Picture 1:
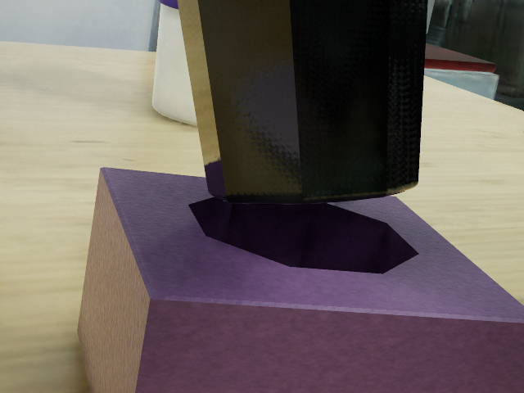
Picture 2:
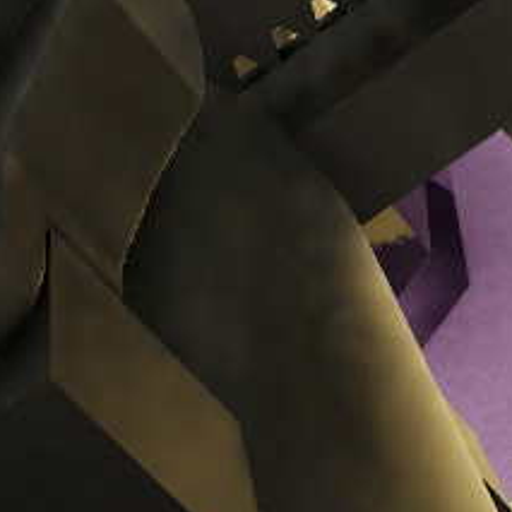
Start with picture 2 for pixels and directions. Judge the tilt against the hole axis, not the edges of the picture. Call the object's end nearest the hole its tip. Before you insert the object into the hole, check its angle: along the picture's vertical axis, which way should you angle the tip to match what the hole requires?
Up
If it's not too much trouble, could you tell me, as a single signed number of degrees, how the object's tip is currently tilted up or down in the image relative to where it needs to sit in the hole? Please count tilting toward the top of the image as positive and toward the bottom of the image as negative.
-13°
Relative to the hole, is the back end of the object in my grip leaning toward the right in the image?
No
